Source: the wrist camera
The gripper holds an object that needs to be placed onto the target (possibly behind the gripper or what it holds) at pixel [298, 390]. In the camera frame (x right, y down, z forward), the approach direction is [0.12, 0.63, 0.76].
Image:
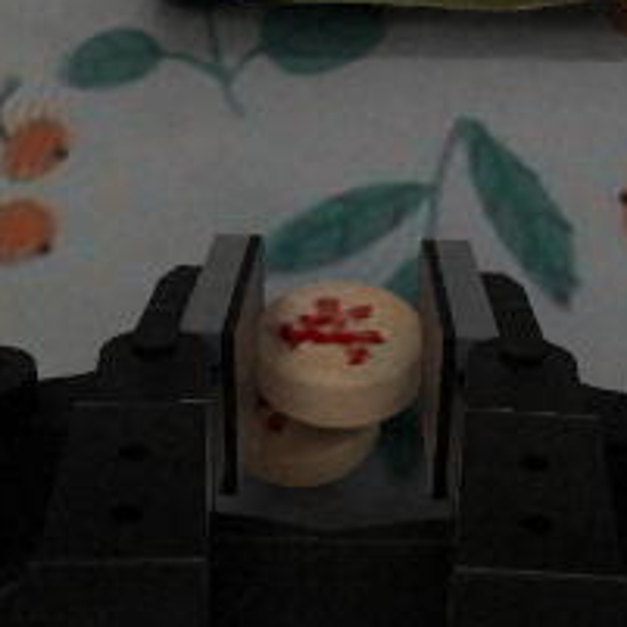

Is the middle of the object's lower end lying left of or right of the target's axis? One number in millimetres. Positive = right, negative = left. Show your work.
Bottom at (339, 377), target at (298, 390)
Gap along the axis ≈ 6.5 mm
Pushed straight on, it lands at (342, 401)
Its miss has a component of 42.1 px right
Scale that way ≈ 6.55 px/mm
Offset = 42.1 / 6.55 = 6.4 mm
Answer: 6.4
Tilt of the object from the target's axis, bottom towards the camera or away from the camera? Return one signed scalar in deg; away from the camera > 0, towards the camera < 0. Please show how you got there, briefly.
If it were straight, the object would be seen about 35° from end-on
It's seen about 51° from end-on
Its top leans 51 - 35 = 16° away from the camera, so its bottom points towards the camera
Answer: -16
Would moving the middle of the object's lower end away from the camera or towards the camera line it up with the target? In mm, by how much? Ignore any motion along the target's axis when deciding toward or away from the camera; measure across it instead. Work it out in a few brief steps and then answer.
Bottom at (339, 377), target at (298, 390)
Gap along the axis ≈ 6.5 mm
Pushed straight on, it lands at (342, 401)
Its miss has a component of 18.9 px towards the camera
Scale that way ≈ 5.4 px/mm
Offset = 18.9 / 5.4 = 3.5 mm
Answer: 3.5 mm away
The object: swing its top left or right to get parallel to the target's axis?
Left
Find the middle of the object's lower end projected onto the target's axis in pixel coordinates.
(292, 366)
